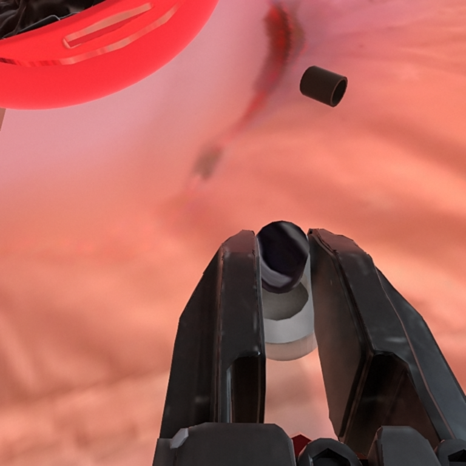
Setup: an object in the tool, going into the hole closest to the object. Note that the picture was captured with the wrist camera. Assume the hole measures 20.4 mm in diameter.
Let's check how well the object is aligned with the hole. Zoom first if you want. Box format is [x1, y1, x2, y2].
[210, 230, 370, 390]
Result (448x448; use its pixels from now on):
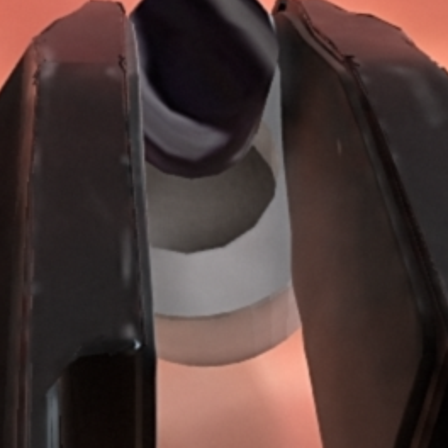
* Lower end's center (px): [190, 114]
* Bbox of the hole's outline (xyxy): [96, 82, 279, 254]
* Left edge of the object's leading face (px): [123, 123]
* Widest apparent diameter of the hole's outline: 183 px
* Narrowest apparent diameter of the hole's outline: 169 px
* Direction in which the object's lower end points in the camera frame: [0.05, 0.49, 0.87]
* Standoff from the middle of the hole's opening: 8.1 mm
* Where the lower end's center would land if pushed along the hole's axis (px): [195, 143]

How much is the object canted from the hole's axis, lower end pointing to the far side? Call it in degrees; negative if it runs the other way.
1.4

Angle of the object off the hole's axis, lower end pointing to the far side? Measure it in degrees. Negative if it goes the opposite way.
1.4

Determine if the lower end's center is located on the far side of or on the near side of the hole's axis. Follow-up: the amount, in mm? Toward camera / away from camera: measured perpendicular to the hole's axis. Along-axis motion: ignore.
Far side, 2.4 mm

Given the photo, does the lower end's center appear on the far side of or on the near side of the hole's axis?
Far side

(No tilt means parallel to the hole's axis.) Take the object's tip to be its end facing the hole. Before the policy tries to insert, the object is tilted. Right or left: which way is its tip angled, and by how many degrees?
Left, 7.3 degrees

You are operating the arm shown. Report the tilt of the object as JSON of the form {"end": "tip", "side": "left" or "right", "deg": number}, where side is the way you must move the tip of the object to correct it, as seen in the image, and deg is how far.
{"end": "tip", "side": "right", "deg": 7.3}
